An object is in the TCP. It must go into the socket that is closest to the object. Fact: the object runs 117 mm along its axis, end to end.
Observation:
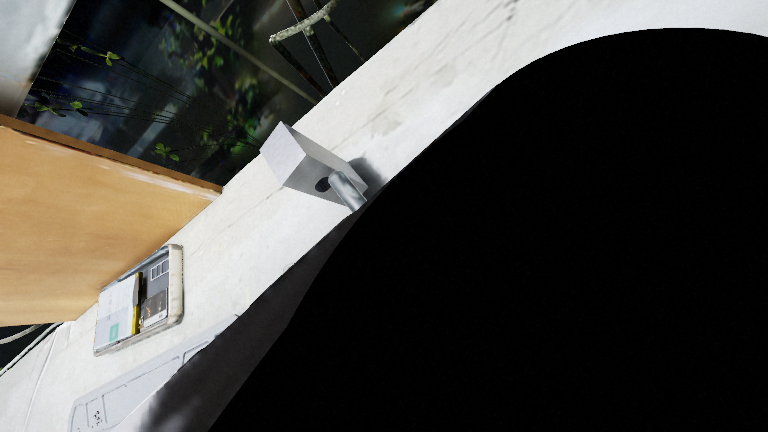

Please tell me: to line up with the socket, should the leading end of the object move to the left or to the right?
left
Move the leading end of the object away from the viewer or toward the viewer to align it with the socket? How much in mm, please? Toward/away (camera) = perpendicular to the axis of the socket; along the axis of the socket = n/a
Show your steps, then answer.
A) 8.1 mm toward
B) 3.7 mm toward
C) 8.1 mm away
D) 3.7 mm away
Leading end at (334, 174), socket at (324, 184)
Gap along the axis ≈ 5.3 mm
Pushed straight in, it lands at (329, 168)
Its miss has a component of 10.9 px toward the viewer
Scale that way ≈ 1.34 px/mm
Offset = 10.9 / 1.34 = 8.1 mm
Final answer: C
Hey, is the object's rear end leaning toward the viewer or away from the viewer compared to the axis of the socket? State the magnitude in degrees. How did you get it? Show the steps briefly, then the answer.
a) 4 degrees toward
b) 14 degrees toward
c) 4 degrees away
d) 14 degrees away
If it were straight, the object would be seen about 49° from end-on
It's seen about 63° from end-on
Its rear end leans 63 - 49 = 14° away from the viewer, so its leading end points toward the viewer
Final answer: d
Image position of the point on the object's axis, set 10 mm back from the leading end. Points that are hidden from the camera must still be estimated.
(346, 189)
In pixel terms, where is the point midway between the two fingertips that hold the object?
(402, 259)
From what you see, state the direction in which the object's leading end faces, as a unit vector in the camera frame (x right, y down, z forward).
[-0.62, -0.76, 0.20]
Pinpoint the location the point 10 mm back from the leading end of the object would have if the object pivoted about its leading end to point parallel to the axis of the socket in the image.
(344, 187)
